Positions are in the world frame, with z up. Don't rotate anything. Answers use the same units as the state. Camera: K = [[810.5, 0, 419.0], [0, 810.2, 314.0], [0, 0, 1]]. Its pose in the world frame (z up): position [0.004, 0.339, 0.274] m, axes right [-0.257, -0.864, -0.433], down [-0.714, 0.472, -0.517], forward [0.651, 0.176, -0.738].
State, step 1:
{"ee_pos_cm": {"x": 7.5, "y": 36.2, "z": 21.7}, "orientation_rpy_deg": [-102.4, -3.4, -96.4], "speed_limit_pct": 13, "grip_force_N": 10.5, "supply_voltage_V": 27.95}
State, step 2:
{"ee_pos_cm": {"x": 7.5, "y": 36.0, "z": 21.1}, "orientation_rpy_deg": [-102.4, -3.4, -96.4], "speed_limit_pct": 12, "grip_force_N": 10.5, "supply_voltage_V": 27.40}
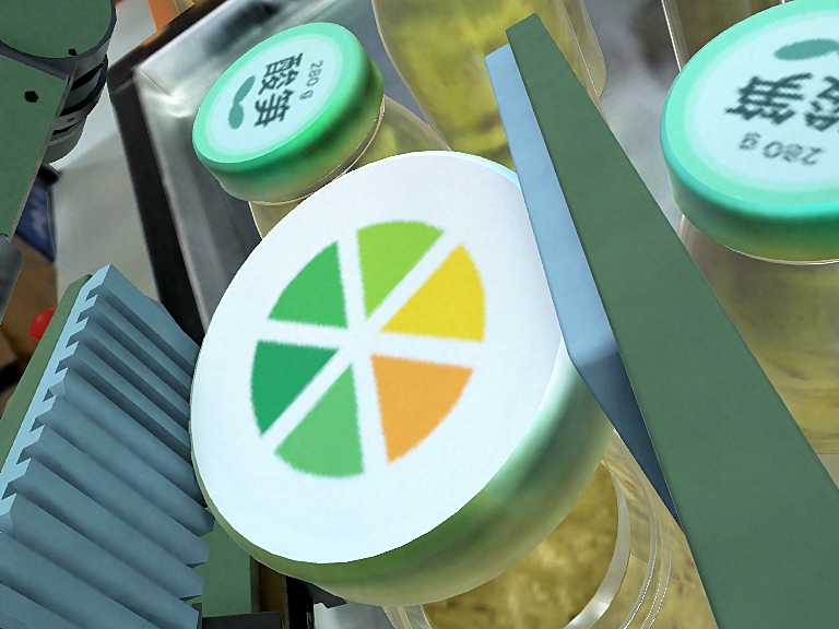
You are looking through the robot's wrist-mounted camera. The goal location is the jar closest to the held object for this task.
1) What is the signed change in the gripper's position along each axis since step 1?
{"x": 0.0, "y": -0.2, "z": -0.6}

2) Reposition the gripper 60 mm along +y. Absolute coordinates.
{"x": 7.5, "y": 42.0, "z": 21.1}

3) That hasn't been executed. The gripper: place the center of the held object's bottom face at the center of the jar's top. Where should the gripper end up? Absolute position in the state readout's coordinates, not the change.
{"x": 7.2, "y": 36.5, "z": 17.5}
